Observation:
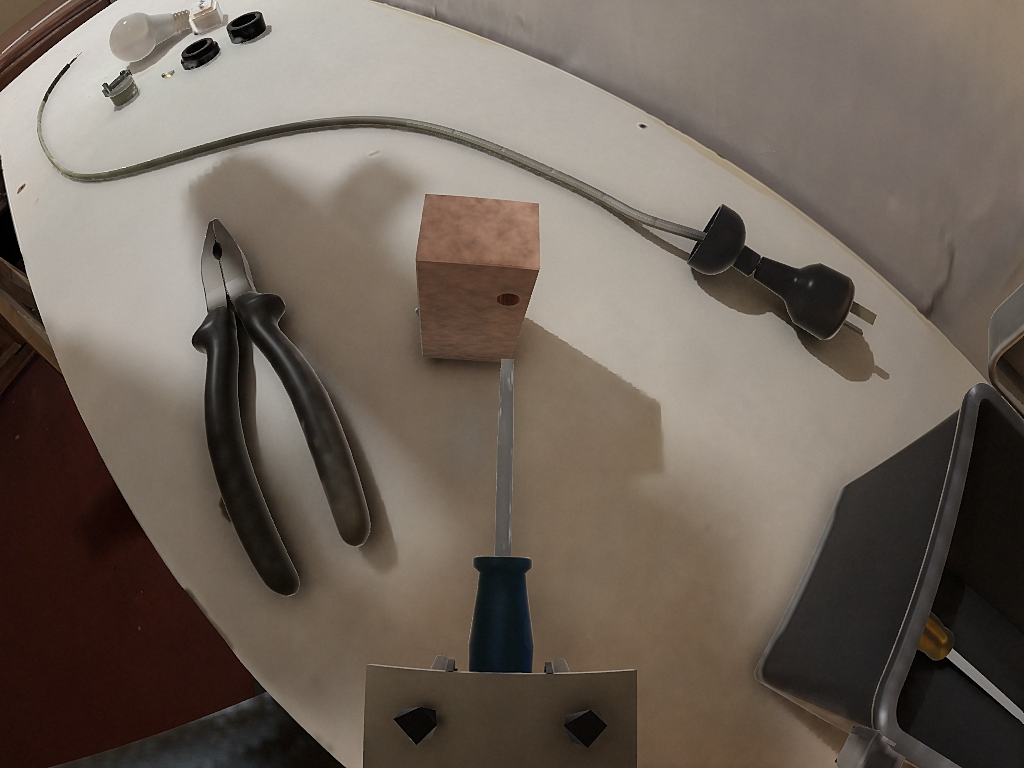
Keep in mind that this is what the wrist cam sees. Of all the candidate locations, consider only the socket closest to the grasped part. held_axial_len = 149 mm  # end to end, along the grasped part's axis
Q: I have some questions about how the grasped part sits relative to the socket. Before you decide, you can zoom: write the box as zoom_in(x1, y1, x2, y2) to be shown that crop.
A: zoom_in(390, 240, 630, 480)
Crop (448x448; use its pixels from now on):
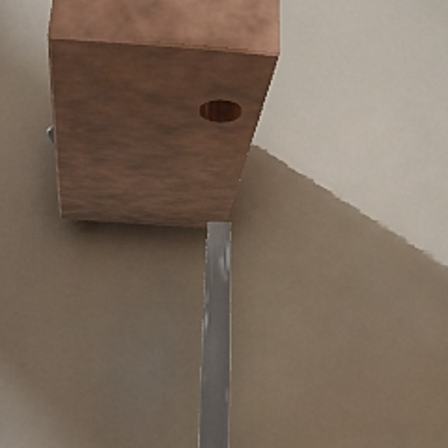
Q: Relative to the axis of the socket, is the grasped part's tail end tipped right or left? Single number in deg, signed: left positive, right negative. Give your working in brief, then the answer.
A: Leading end at [219, 222]
30 mm back along its center line: [215, 383]
If it were straight, that would be at [215, 382]
The difference has a component of 0.6 px left
At about 5.84 px/mm, that's 0.6 / 5.84 = 0.1 mm
Its tail end leans asin(0.1 / 30) = 0° that way
Final answer: 0
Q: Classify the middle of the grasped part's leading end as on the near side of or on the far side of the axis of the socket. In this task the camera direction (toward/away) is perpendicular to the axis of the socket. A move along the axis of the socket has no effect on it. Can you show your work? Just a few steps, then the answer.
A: Leading end at [219, 222], socket at [220, 111]
Gap along the axis ≈ 27.5 mm
Pushed straight in, it lands at [221, 95]
Its miss has a component of 16.1 px to the near side
Scale that way ≈ 2.67 px/mm
Offset = 16.1 / 2.67 = 6.0 mm
Final answer: Near side
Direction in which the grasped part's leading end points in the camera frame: [0.02, -0.93, 0.36]
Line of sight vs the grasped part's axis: 66°
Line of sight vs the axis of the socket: 58°
